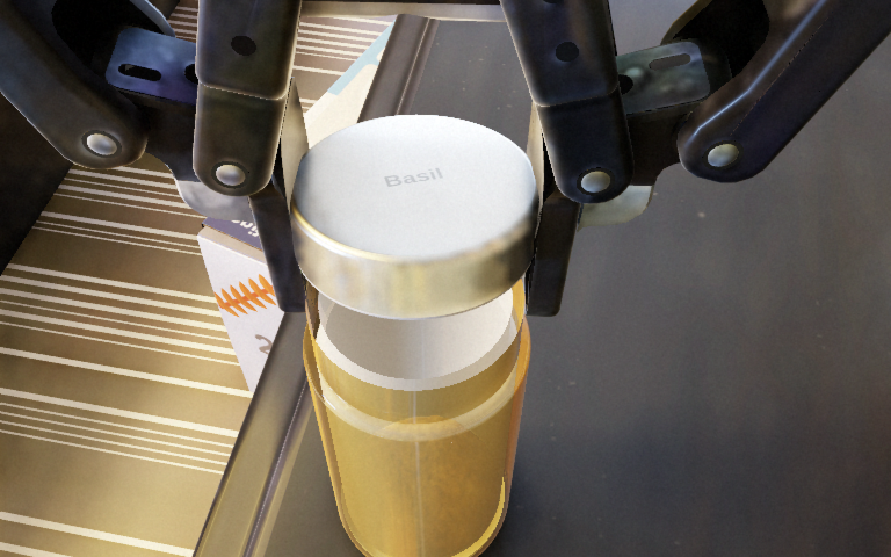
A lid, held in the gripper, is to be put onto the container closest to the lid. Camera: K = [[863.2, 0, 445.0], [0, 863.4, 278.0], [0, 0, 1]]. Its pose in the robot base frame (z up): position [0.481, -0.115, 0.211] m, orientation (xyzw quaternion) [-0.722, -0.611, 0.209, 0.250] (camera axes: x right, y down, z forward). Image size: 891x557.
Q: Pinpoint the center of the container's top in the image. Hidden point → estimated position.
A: (416, 332)
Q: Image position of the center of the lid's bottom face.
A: (415, 237)
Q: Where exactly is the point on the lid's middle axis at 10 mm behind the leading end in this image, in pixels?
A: (414, 192)
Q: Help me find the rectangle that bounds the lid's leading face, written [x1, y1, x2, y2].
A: [294, 168, 536, 321]
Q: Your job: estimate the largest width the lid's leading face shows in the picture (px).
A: 242 px
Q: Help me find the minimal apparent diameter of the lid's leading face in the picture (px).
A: 153 px
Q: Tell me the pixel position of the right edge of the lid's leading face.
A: (535, 233)
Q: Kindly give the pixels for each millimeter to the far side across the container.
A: 4.4
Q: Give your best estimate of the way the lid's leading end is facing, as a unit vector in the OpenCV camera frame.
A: [0.00, 0.75, 0.67]
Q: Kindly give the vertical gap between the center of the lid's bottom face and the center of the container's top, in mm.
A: 14 mm
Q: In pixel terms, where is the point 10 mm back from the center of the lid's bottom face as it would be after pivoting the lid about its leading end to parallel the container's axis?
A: (414, 199)
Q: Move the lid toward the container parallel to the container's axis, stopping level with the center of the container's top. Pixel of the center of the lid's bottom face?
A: (417, 284)
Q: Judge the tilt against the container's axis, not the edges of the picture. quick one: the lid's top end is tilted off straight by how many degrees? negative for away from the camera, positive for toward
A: -10°
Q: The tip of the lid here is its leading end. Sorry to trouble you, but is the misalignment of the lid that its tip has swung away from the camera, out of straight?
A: No
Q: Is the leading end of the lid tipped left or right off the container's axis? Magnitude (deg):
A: 0 deg
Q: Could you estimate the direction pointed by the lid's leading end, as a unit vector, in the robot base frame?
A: [0.18, -0.03, -0.98]
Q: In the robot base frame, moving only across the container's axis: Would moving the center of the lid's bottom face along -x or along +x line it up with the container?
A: +x
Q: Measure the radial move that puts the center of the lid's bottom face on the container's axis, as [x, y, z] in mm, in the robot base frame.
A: [11.3, -1.7, 0.0]
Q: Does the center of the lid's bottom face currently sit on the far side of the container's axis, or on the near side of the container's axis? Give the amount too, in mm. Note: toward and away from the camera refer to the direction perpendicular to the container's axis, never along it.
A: Far side, 11 mm
